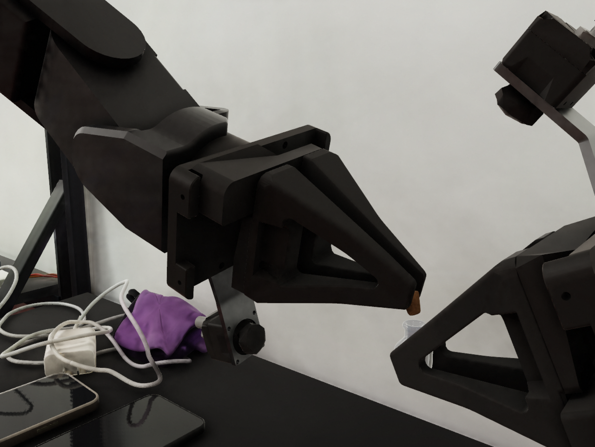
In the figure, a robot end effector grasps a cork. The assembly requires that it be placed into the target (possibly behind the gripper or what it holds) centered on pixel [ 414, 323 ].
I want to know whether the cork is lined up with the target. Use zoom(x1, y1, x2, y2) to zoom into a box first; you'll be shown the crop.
zoom(360, 270, 460, 370)
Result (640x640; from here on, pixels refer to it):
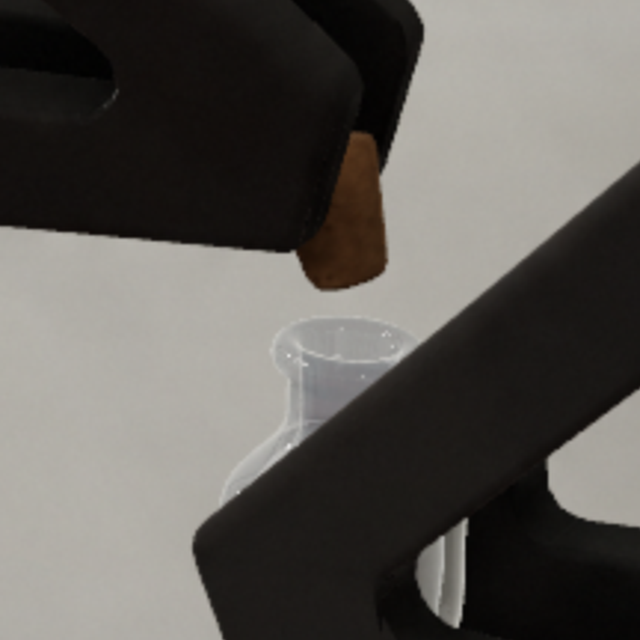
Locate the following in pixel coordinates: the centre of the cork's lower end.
(351, 283)
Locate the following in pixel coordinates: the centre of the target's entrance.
(349, 340)
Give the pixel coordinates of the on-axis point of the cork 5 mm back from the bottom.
(332, 212)
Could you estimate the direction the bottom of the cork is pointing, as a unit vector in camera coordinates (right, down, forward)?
[0.25, 0.97, -0.04]
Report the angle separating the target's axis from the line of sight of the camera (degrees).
69
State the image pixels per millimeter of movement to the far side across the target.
5.4
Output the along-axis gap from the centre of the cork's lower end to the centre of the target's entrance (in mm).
4.3
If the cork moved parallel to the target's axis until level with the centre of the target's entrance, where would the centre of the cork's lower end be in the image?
(348, 344)
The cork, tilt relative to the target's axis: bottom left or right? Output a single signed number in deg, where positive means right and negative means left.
18
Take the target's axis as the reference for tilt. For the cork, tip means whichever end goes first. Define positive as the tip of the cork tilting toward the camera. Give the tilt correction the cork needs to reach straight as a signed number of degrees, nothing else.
-10
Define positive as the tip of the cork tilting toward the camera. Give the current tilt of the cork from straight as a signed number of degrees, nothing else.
10
